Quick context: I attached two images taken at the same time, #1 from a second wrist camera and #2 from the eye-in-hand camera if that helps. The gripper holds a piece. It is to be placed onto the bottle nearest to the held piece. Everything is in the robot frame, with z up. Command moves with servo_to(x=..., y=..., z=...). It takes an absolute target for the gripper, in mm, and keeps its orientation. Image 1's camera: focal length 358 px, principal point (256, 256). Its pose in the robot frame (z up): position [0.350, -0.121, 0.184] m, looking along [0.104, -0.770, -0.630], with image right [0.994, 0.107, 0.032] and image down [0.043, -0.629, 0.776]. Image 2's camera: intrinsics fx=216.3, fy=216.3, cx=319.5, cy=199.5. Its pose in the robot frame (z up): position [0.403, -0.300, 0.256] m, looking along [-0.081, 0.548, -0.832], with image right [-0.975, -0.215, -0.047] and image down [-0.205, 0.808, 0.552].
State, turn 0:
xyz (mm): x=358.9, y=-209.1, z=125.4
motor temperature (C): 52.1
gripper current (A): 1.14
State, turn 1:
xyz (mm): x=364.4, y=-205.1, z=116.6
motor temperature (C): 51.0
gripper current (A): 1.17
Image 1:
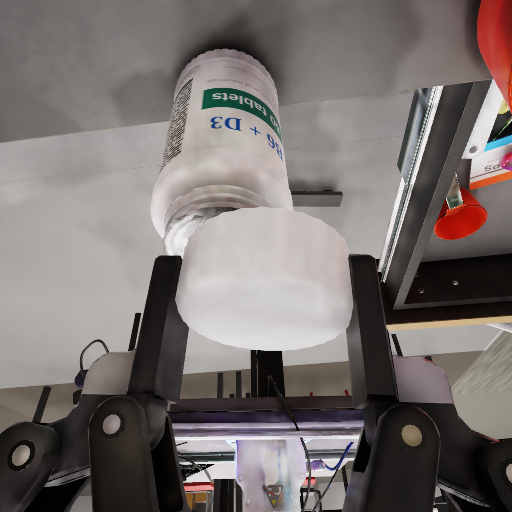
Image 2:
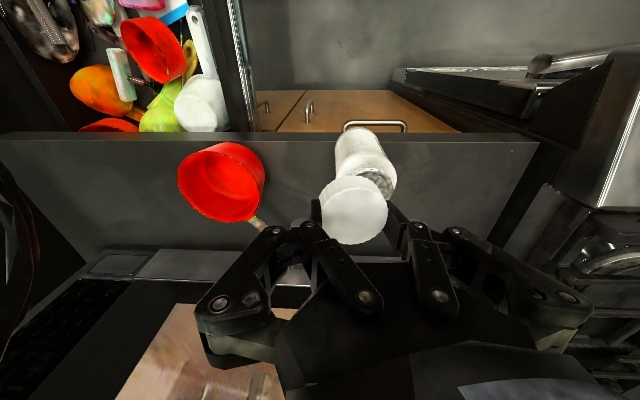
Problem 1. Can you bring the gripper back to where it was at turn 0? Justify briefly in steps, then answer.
Now at x=364.4, y=-205.1, z=116.6
Move by x=-5.5, y=-4.0, z=8.8
x: 364.4 - 5.5 = 358.9
y: -205.1 - 4.0 = -209.1
z: 116.6 + 8.8 = 125.4
Answer: servo_to(x=358.9, y=-209.1, z=125.4)
